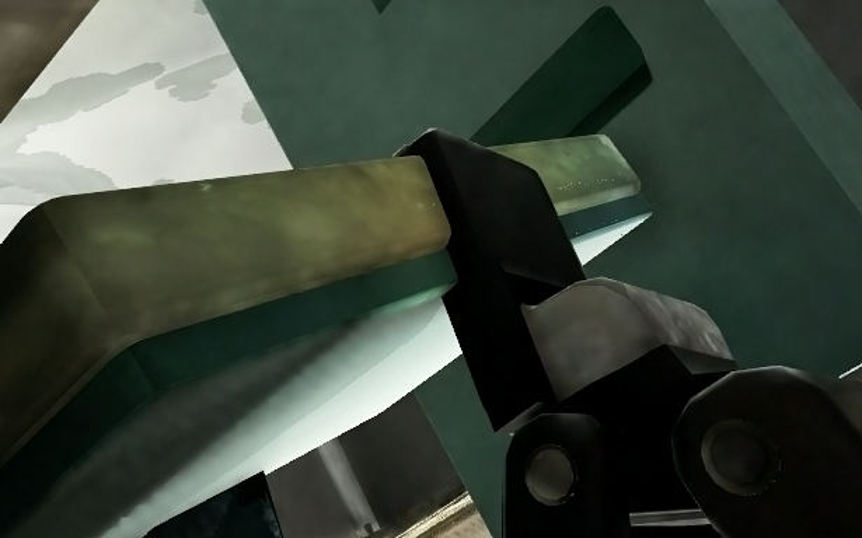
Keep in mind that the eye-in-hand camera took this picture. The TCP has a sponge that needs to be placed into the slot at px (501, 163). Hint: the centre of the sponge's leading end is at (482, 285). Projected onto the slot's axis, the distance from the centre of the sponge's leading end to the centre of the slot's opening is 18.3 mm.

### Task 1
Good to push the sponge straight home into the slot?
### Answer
No. Swing the sponge's back end 4.0° toward the top of the picture and 10.1° away from the viewer, pivoting on its leading end. Shift the sponge 24 mm toward the top of the picture and 6 mm away from the viewer. Then guide it straight in.
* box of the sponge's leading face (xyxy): [338, 130, 661, 413]
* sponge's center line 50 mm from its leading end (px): (328, 345)
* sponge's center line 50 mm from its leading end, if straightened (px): (281, 324)
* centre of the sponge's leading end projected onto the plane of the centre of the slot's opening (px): (536, 275)
